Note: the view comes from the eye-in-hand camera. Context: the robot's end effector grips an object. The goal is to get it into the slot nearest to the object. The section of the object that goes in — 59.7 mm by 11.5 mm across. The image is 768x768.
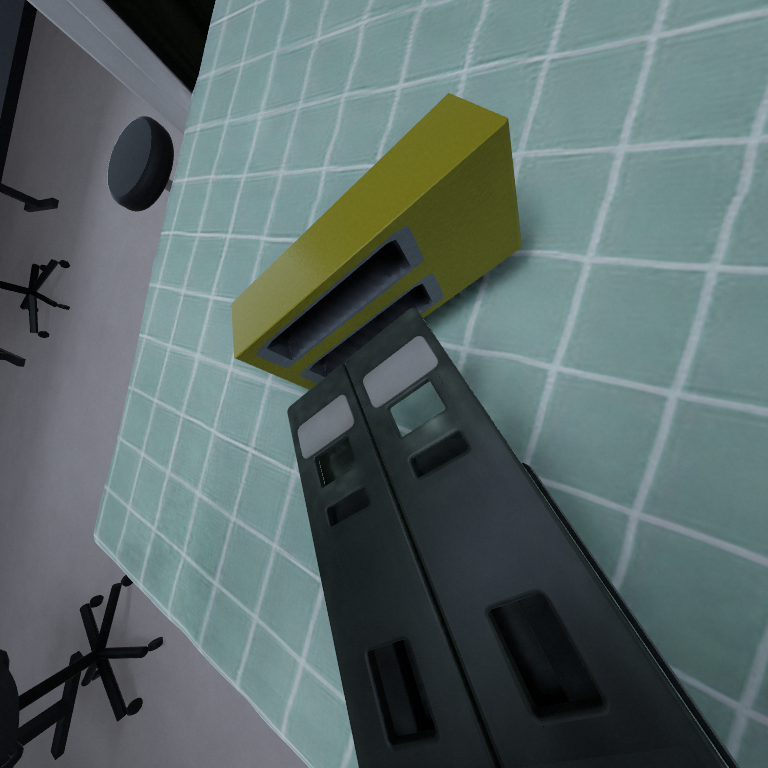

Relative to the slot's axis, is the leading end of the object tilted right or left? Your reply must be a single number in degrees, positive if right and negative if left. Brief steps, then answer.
Leading end at (351, 366)
50 mm back along its center line: (409, 510)
If it were straight, that would be at (405, 512)
The difference has a component of 4.6 px right
At about 3.92 px/mm, that's 4.6 / 3.92 = 1.2 mm
Its rear end leans asin(1.2 / 50) = 1° that way, so its leading end points left
Final answer: -1
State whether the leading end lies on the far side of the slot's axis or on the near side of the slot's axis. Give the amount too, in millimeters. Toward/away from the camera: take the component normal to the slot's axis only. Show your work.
Leading end at (351, 366), slot at (336, 308)
Gap along the axis ≈ 22.9 mm
Pushed straight in, it lands at (336, 324)
Its miss has a component of 15.0 px to the far side
Scale that way ≈ 2.02 px/mm
Offset = 15.0 / 2.02 = 7.4 mm
Final answer: 7.4 mm to the far side
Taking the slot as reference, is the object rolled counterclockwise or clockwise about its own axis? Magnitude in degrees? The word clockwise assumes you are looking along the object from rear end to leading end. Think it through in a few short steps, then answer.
Across its leading end, its midline runs from (296, 411) to (419, 312)
Matched to the slot, that would run from (293, 410) to (421, 315)
So it's rolled about 3° counterclockwise
Final answer: 3 deg counterclockwise
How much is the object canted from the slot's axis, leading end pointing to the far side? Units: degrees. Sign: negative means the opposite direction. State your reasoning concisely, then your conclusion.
If it were straight, the object would be seen about 52° from end-on
It's seen about 52° from end-on
Its rear end leans 52 - 52 = 0°
Final answer: 0
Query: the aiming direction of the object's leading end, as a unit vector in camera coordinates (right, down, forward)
[-0.36, -0.77, 0.52]
